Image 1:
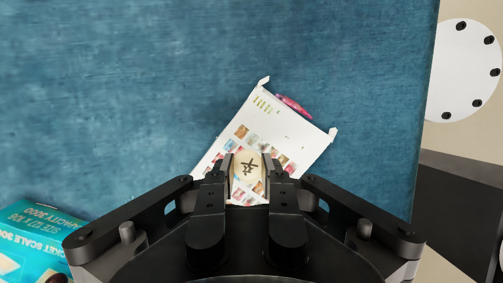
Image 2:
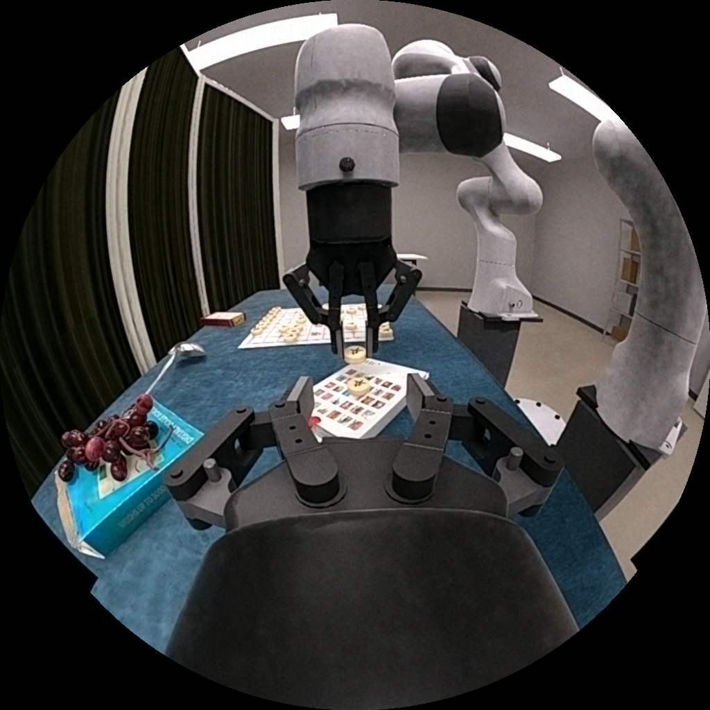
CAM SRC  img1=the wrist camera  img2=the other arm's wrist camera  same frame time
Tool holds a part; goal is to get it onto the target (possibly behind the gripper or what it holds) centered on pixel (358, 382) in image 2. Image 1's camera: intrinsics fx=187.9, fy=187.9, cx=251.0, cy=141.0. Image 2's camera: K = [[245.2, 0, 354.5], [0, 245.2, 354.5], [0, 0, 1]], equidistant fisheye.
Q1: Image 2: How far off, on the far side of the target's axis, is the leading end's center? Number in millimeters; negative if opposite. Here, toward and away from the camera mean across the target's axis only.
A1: 16.8

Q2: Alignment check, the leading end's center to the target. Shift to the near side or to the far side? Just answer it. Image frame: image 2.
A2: near side

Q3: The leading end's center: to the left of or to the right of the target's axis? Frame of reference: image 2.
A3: left

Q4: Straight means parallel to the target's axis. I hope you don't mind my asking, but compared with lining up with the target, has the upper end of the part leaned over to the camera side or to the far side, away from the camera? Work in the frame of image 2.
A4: Camera side
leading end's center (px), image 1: (247, 162)
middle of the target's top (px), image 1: (250, 172)
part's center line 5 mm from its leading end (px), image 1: (247, 164)
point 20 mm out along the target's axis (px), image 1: (250, 180)
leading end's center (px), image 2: (355, 358)
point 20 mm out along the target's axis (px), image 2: (357, 367)
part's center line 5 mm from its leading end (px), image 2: (355, 354)
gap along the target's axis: 21.7 mm
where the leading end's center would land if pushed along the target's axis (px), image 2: (355, 375)
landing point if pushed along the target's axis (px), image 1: (247, 156)
